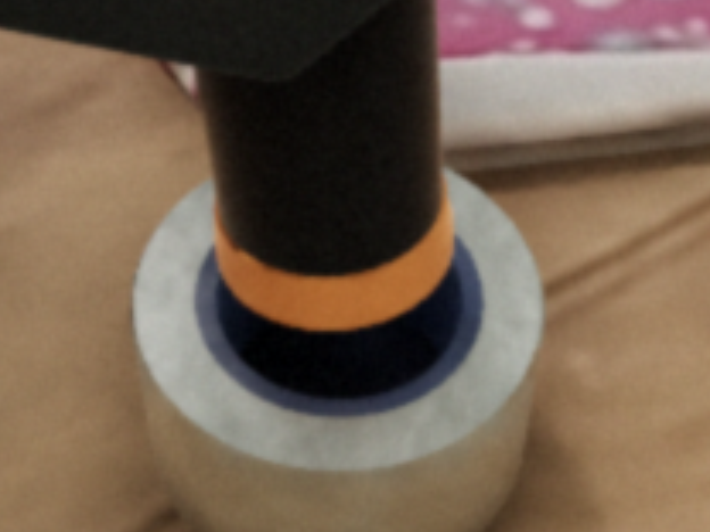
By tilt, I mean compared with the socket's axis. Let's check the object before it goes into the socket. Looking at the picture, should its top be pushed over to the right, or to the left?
Right
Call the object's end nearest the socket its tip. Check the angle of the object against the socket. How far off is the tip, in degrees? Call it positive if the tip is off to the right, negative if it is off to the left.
+4°
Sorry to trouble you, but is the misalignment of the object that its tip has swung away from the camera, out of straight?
No
